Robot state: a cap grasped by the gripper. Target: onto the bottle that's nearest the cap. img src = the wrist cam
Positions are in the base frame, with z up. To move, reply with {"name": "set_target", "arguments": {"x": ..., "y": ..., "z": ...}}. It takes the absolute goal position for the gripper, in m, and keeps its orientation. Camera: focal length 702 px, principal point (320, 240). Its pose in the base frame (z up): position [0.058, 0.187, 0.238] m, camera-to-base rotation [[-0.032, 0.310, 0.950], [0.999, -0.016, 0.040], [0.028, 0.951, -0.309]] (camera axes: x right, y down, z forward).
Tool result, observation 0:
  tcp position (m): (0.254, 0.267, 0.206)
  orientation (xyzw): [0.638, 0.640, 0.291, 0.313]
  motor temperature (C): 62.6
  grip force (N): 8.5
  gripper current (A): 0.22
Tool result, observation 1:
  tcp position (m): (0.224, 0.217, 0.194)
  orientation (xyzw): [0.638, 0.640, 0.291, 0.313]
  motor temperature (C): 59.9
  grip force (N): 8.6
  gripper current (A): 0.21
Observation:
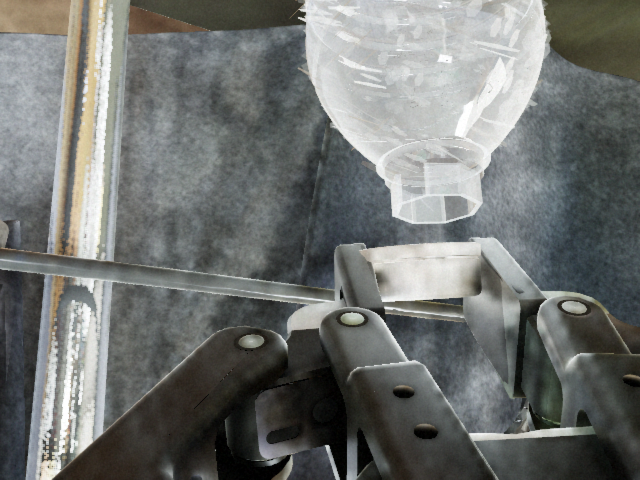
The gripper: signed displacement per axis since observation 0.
(-0.030, -0.050, -0.012)
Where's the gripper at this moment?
(0.224, 0.217, 0.194)
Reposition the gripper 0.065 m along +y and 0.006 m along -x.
{"name": "set_target", "arguments": {"x": 0.218, "y": 0.282, "z": 0.194}}
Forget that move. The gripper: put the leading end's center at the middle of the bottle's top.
{"name": "set_target", "arguments": {"x": 0.236, "y": 0.225, "z": 0.180}}
